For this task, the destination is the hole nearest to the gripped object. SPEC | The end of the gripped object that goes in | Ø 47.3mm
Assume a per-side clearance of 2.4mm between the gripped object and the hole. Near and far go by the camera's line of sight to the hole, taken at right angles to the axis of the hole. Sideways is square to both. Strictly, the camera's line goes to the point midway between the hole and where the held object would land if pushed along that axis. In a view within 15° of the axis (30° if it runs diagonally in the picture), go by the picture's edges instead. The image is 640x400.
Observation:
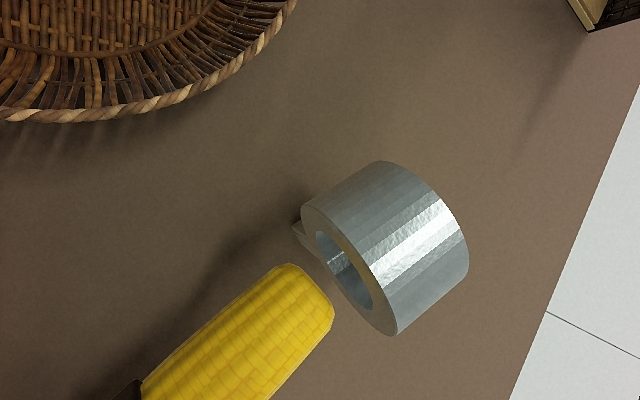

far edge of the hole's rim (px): (334, 275)
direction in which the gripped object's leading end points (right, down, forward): [0.73, -0.63, 0.25]
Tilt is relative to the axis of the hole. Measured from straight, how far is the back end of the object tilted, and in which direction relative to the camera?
4°, away from the camera
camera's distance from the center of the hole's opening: 17.8 cm
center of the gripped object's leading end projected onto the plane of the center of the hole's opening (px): (338, 267)
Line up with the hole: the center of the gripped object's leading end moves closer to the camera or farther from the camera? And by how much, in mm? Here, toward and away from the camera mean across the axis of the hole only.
Unclear from this view: probably between 13.0 mm closer and 2.0 mm closer. I'd look again from closer, or from another side.
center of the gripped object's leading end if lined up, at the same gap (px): (318, 287)
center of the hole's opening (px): (342, 270)
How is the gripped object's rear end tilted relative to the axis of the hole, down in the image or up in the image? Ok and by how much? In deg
8° down
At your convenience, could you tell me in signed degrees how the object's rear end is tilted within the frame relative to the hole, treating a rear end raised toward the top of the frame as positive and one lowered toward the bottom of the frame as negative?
-8°
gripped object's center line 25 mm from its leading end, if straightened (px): (277, 311)
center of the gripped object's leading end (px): (315, 284)
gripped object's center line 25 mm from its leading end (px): (281, 317)
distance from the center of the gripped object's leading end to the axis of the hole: 5.2 mm
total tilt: 9°
